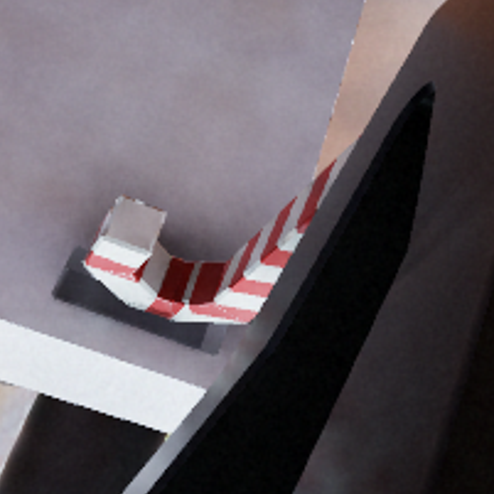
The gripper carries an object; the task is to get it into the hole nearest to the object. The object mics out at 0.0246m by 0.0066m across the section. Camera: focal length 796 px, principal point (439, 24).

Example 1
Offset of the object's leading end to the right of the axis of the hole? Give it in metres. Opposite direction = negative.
0.001

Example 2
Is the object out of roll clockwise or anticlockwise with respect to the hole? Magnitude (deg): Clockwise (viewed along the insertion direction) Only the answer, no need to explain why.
0°

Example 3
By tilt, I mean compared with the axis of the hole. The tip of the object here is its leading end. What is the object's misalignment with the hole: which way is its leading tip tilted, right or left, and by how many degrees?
Right, 3 degrees

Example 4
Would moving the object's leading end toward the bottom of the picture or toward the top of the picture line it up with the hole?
down

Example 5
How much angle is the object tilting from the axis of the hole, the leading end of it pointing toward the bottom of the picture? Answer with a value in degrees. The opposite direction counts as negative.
3
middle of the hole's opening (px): (147, 301)
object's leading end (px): (158, 292)
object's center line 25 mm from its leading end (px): (215, 232)
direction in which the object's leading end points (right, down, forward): [-0.53, 0.53, 0.66]

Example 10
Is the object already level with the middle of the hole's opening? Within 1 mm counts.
yes
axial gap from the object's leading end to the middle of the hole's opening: 0.001 m
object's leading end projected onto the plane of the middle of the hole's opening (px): (156, 294)
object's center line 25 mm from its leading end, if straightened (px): (222, 243)
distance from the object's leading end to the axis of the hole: 0.002 m
